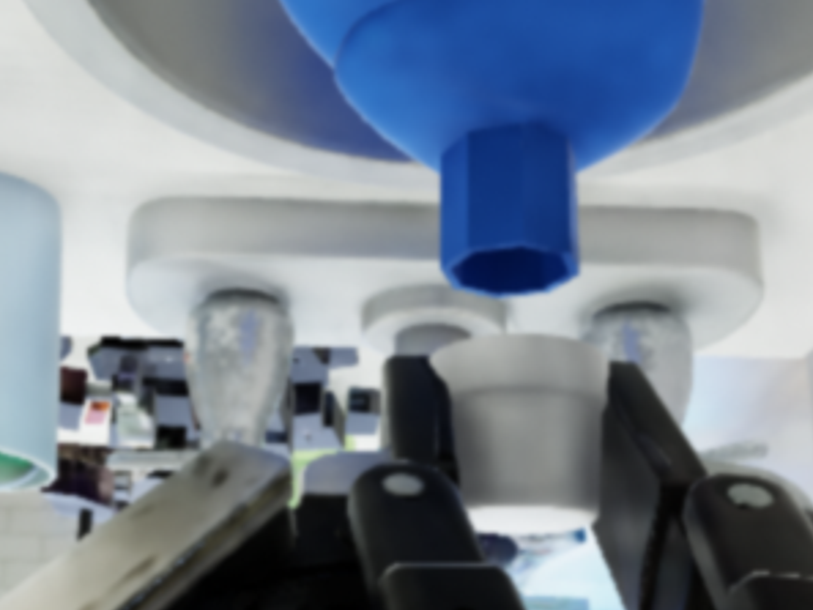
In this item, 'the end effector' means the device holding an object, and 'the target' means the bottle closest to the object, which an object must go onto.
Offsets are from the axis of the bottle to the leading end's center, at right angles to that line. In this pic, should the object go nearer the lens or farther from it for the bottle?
Nearer
